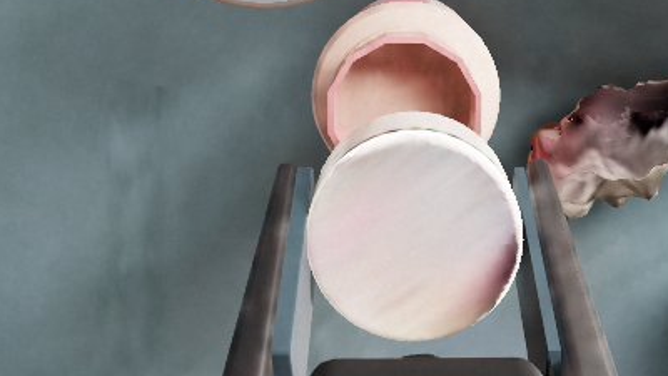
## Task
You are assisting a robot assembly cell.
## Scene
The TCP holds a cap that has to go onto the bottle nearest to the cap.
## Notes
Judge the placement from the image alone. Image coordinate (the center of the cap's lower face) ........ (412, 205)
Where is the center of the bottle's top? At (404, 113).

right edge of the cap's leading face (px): (510, 205)
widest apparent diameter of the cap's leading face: 195 px
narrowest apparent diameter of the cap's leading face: 187 px
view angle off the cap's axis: 20 deg
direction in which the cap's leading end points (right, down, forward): [0.00, -0.13, 0.99]
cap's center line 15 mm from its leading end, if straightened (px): (412, 227)
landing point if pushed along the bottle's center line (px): (412, 190)
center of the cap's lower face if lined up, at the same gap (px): (404, 122)

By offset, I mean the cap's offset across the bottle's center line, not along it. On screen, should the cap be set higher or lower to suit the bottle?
higher

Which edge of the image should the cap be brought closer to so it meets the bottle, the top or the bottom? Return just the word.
top
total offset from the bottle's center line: 18 mm
